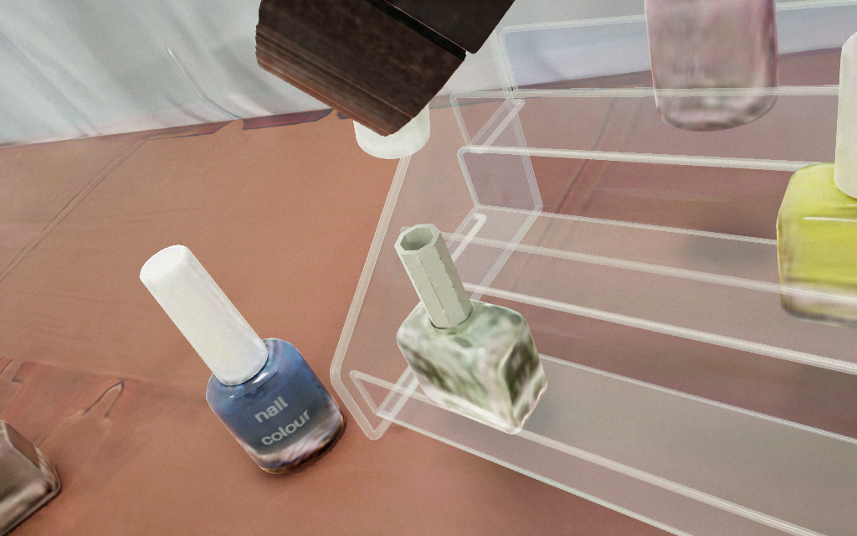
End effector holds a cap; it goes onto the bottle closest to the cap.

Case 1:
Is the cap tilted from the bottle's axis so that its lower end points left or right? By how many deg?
left, 13°
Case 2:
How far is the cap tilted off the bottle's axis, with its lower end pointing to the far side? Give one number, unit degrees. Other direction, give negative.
18
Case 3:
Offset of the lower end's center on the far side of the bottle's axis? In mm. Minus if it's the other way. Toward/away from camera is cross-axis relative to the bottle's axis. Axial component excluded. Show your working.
Lower end at x=393, y=132, bottle at x=416, y=238
Gap along the axis ≈ 30.7 mm
Pushed straight on, it lands at x=438, y=238
Its miss has a component of 8.2 px to the near side
Scale that way ≈ 2.3 px/mm
Offset = 8.2 / 2.3 = 3.6 mm
So: -3.6
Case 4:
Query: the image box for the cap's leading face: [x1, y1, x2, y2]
[356, 108, 429, 158]
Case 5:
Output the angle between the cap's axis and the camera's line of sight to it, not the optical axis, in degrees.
48°
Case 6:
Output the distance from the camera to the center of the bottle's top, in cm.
16.6 cm
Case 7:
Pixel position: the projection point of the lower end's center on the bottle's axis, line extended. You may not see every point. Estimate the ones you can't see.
x=369, y=135
